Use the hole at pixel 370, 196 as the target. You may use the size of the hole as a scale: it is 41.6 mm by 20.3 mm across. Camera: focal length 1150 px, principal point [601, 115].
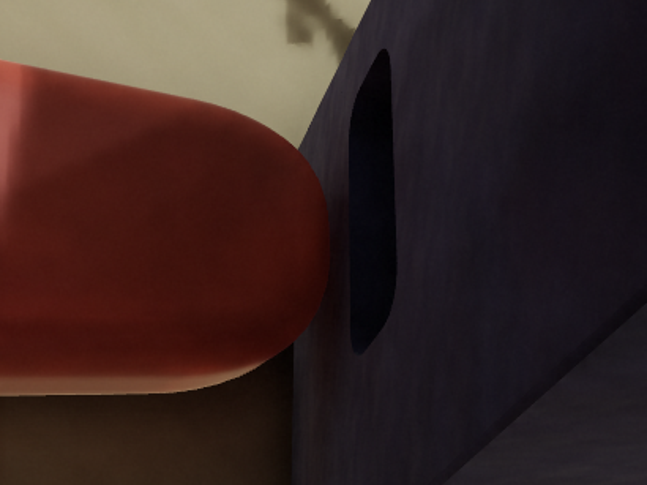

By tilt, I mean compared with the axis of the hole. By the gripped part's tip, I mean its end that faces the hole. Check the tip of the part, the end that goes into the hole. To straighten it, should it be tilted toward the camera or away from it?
Toward the camera
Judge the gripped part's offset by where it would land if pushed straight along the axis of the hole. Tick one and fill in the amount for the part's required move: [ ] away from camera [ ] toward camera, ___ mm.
Toward camera, 19.7 mm
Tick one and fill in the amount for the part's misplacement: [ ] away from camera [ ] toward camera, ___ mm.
Away from camera, 19.7 mm
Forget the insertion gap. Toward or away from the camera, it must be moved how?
Toward the camera
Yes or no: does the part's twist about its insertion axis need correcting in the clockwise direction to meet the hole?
No
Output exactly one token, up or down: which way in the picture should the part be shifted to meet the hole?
up
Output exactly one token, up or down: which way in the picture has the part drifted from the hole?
down
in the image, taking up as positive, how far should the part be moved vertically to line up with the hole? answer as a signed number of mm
+9.1 mm
